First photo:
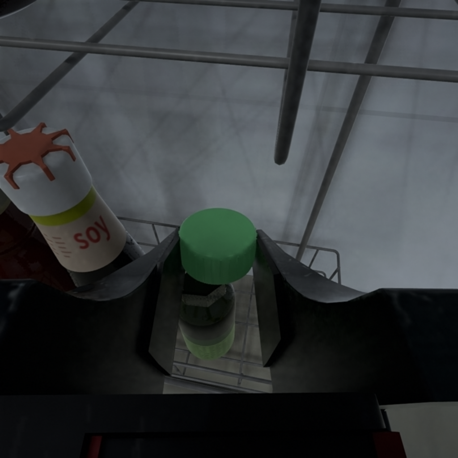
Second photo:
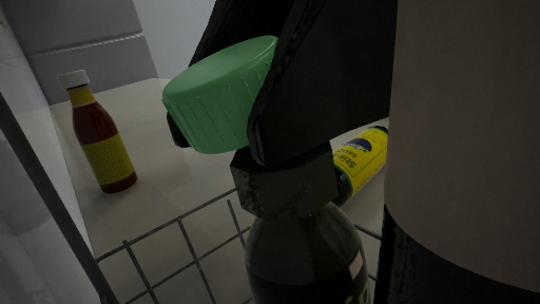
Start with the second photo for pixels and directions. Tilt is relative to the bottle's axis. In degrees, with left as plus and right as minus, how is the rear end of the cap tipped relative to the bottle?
+12°
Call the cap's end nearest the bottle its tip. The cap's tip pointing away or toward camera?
away
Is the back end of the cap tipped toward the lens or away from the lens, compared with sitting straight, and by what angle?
Toward the lens, 7°
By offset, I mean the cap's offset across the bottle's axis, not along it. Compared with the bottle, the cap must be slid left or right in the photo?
Right
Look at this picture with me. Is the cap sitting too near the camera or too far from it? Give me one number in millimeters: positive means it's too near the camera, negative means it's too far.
-6.1 mm
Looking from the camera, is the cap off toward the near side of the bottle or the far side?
Far side
